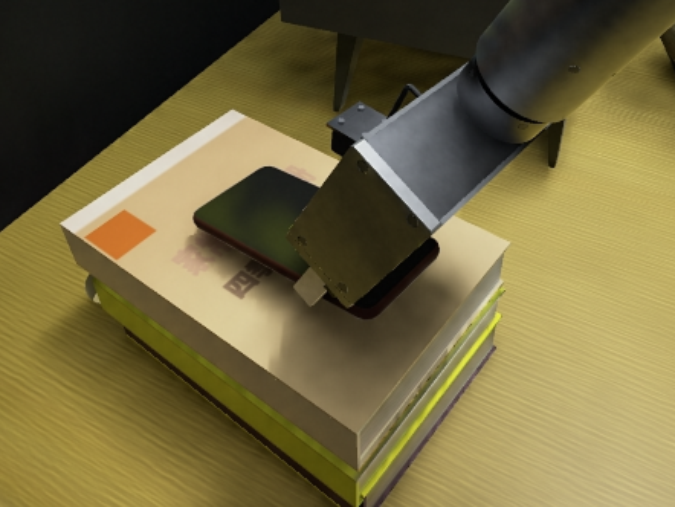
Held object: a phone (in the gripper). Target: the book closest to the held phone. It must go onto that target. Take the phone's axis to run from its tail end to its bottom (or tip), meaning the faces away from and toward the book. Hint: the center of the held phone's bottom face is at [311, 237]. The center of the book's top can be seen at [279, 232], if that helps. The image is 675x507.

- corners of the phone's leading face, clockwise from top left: [189, 224], [268, 172], [444, 252], [369, 326]
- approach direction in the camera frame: [0.02, 0.79, 0.61]
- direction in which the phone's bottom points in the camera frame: [0.07, 0.84, 0.53]
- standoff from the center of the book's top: 21.9 mm
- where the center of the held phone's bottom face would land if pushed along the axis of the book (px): [313, 261]
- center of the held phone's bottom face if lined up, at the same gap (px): [276, 209]

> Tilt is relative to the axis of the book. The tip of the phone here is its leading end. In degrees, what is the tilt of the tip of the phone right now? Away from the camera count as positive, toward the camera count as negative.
-6°

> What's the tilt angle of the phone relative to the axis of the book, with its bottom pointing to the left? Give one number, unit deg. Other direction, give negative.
-2

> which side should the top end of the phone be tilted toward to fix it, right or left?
right

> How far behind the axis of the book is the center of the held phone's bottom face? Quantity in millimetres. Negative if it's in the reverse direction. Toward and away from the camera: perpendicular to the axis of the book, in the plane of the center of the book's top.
-30.4

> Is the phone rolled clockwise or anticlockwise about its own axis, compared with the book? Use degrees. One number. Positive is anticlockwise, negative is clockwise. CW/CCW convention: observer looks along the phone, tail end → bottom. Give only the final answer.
-2

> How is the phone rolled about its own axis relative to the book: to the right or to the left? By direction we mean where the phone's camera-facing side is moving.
left
